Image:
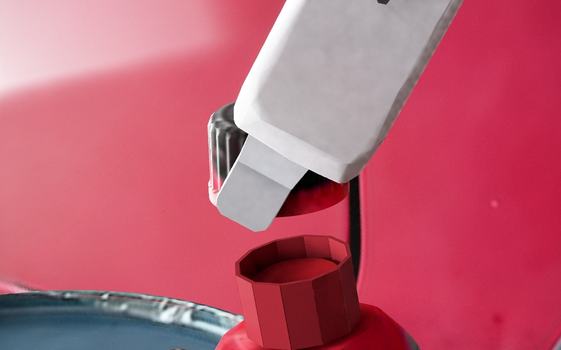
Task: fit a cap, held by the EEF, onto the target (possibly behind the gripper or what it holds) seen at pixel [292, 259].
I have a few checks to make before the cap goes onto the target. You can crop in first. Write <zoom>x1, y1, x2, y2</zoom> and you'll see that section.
<zoom>200, 130, 420, 350</zoom>
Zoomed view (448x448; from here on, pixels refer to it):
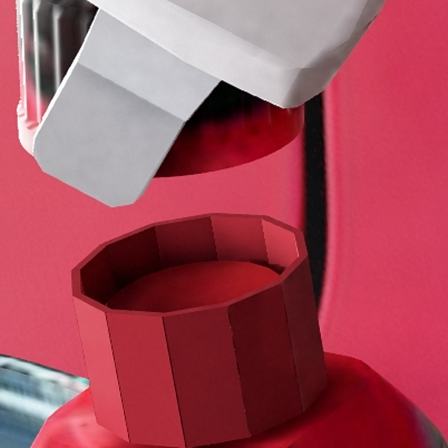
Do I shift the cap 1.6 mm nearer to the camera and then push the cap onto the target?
Not yet. Swing the cap's tail end 6° to the left, pivoting on its lower end. Then make that move, and push it straight on.
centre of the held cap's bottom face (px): (161, 125)
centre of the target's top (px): (188, 262)
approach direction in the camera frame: [0.16, 0.92, 0.34]
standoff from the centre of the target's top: 23.1 mm
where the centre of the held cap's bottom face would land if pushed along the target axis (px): (185, 259)
